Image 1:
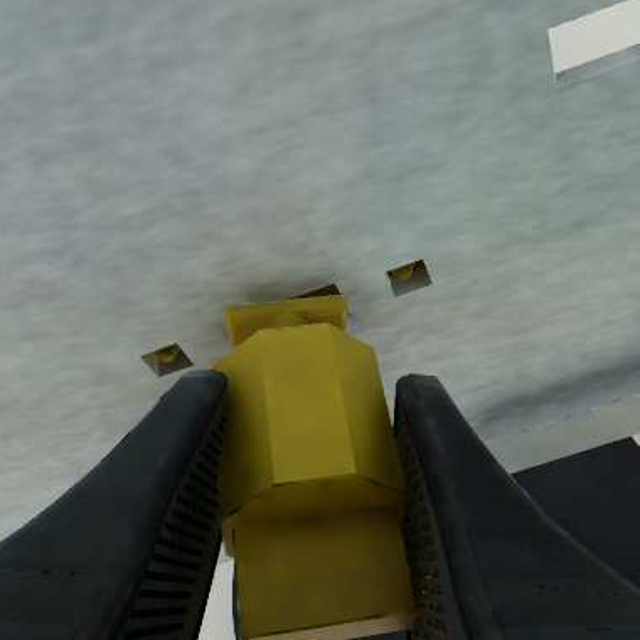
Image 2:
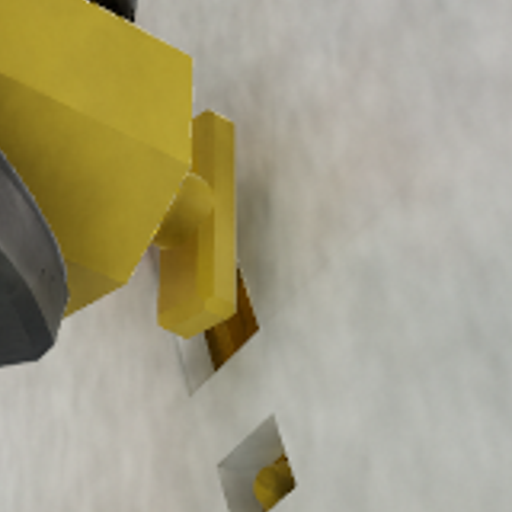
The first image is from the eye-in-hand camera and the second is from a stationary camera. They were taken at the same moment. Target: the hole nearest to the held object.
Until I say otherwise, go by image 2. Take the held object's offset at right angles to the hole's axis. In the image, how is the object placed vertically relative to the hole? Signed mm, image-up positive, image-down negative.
+4.1 mm

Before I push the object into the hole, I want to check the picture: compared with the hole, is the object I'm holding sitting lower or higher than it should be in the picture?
higher

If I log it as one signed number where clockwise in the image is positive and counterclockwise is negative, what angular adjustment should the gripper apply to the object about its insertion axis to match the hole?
-20°

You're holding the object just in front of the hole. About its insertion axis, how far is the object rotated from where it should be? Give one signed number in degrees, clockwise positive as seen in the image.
+20°

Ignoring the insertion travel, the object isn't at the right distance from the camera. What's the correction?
Move it farther from the camera.

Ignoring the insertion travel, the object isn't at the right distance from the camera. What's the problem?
It's too close to the camera.

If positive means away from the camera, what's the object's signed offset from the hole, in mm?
-4.7 mm
